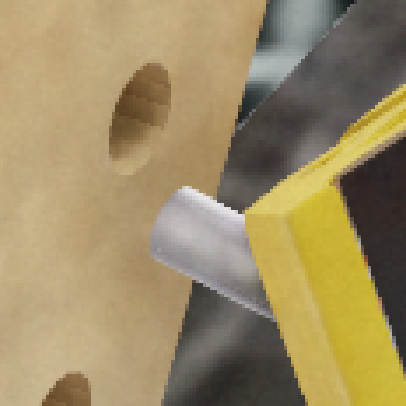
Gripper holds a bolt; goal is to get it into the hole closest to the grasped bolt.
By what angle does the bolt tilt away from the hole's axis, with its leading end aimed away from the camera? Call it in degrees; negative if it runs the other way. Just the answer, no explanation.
-4
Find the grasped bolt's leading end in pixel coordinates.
(170, 222)
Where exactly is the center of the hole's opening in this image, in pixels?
(140, 118)
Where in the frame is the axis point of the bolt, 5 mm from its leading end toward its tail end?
(233, 255)
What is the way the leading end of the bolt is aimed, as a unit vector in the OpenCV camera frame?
[-0.84, -0.39, 0.38]
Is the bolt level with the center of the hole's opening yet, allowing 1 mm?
No
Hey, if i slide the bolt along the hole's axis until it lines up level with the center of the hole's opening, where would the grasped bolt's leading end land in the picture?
(115, 203)
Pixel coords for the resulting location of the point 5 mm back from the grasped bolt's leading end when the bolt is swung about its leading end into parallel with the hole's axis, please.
(235, 245)
